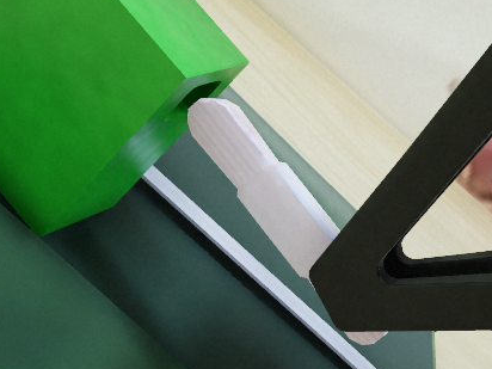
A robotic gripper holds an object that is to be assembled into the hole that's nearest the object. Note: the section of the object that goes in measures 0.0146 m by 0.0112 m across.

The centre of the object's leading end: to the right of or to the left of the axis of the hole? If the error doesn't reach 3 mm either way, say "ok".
ok

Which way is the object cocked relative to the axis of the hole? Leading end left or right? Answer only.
right

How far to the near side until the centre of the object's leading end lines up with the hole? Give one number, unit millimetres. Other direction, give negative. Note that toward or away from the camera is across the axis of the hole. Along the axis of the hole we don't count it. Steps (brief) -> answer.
Leading end at (202, 104), hole at (193, 100)
Gap along the axis ≈ 2.4 mm
Pushed straight in, it lands at (195, 96)
Its miss has a component of 1.9 px to the near side
Scale that way ≈ 1.01 px/mm
Offset = 1.9 / 1.01 = 1.9 mm
Final answer: -1.9

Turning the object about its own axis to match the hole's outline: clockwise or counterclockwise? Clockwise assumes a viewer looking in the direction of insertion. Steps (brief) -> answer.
Across its leading end, its midline runs from (190, 114) to (215, 93)
Matched to the hole, that would run from (192, 114) to (213, 93)
So it's rolled about 13° clockwise
Final answer: counterclockwise

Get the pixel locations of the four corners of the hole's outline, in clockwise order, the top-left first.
(194, 86), (225, 78), (192, 113), (160, 123)

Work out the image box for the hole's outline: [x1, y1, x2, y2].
[160, 78, 225, 123]

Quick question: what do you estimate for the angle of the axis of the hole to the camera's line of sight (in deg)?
77°

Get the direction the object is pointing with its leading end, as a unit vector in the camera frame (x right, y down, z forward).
[-0.61, -0.78, 0.12]

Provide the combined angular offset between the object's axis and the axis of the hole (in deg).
3°
